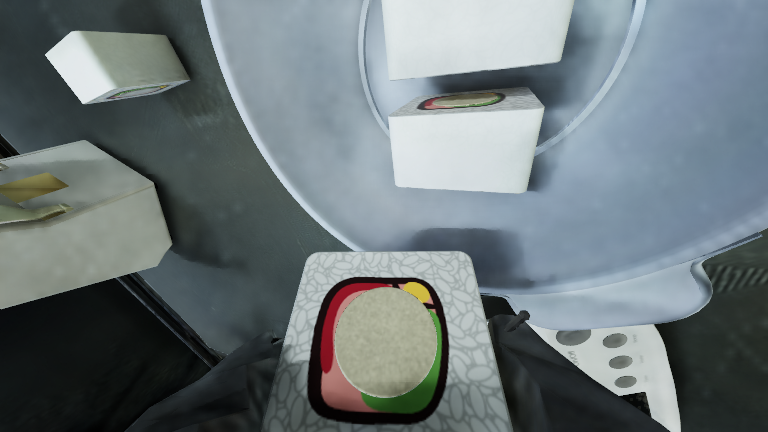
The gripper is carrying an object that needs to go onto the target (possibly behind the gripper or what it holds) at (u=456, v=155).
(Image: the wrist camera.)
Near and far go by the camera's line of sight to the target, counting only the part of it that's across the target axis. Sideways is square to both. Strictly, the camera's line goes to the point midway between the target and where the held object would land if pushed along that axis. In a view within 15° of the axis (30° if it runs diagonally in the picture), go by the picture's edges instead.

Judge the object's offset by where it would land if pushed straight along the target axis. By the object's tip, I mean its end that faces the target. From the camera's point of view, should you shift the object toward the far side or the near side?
The near side
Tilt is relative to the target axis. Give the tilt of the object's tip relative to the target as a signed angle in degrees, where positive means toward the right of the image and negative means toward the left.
-21.7°
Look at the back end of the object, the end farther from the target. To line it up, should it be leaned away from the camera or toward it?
Toward it
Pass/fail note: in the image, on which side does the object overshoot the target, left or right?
Left
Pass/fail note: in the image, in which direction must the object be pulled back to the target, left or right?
Right
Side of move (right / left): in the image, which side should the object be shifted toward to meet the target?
Right
